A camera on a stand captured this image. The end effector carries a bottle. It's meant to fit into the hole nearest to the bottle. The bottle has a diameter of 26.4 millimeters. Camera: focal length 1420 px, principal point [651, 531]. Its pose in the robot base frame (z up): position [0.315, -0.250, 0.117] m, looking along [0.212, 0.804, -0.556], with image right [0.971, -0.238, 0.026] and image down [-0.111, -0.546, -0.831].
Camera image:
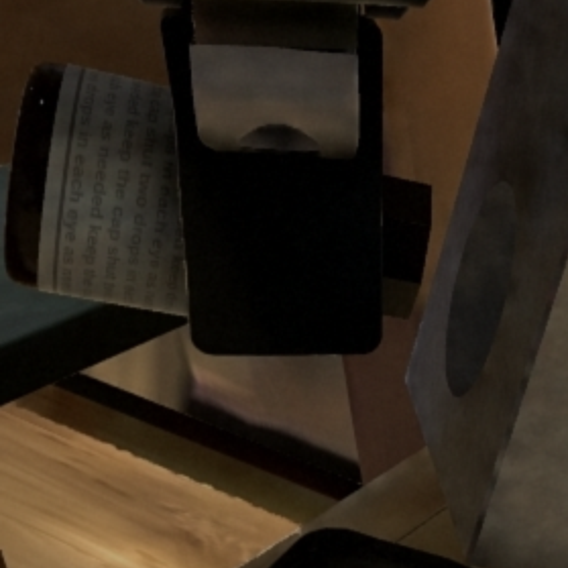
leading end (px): [416, 251]
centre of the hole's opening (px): [478, 289]
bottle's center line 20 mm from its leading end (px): [256, 219]
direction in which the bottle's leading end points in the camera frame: [0.93, 0.13, 0.35]
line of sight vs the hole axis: 76 degrees
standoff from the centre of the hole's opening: 9.4 mm
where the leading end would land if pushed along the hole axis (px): [486, 269]
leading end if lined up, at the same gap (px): [409, 272]
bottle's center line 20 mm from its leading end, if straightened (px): [258, 211]
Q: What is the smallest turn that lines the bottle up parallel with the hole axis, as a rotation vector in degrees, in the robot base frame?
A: [0, 3, 0]
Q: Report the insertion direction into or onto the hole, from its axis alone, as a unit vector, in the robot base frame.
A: [0.94, 0.00, -0.33]
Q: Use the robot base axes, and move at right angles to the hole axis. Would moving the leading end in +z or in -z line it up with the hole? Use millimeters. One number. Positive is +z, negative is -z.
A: -3.1
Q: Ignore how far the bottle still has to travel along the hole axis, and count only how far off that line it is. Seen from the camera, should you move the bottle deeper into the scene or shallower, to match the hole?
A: Deeper
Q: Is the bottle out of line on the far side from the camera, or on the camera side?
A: On the camera side, 1.7 mm.
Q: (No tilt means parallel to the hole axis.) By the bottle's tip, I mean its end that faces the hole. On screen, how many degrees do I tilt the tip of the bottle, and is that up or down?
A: 3°, down
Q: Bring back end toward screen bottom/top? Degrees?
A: Toward screen top, 3°
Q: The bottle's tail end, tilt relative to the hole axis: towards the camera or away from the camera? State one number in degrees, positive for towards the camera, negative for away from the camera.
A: -1
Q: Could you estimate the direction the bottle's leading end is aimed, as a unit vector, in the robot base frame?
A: [0.96, -0.01, -0.28]
